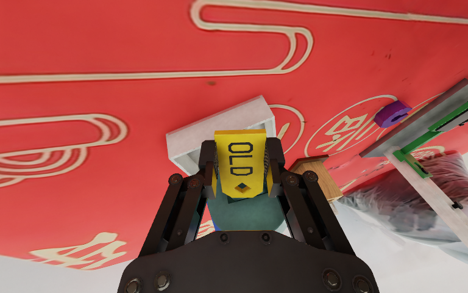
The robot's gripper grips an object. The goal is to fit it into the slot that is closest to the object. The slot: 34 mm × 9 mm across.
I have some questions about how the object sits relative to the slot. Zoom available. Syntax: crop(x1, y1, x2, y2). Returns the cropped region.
crop(160, 100, 280, 220)
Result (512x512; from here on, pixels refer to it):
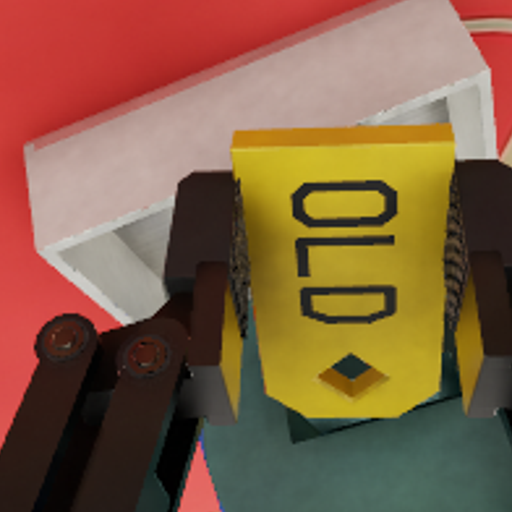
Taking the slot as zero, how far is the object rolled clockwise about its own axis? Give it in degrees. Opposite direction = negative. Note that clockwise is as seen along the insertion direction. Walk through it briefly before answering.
Across its leading end, its midline runs from (300,407) to (405,406)
Matched to the slot, that would run from (300,414) to (404,398)
So it's rolled about 10° clockwise
Answer: 10
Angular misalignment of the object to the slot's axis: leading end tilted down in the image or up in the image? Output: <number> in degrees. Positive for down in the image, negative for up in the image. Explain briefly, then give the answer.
Leading end at (352,406)
50 mm back along its center line: (344,188)
If it were straight, that would be at (266,302)
The difference has a component of 119.0 px up in the image
At about 6.6 px/mm, that's 119.0 / 6.6 = 18.0 mm
Its back end leans asin(18.0 / 50) = 21° that way, so its leading end points down in the image
Answer: 21
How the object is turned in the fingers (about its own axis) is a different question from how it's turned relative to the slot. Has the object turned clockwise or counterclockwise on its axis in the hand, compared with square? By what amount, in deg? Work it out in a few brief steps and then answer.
Across its leading end, its midline runs from (300,407) to (405,406)
Square in the fingers, that would run from (300,408) to (405,405)
So it's rolled about 1° clockwise
Answer: 1° clockwise
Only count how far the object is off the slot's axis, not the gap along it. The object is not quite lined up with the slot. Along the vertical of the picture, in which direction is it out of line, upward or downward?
Downward
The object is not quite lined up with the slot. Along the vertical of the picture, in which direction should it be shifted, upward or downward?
Upward
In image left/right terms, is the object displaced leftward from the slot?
Yes
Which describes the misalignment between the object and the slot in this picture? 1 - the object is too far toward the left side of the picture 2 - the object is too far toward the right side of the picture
1
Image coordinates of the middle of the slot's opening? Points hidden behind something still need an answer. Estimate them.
(371,397)
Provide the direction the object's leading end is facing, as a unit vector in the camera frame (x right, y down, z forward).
[0.05, 0.78, 0.62]
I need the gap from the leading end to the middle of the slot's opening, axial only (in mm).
8.6
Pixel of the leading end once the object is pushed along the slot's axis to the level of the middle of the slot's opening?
(362,419)
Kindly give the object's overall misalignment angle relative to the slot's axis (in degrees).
24
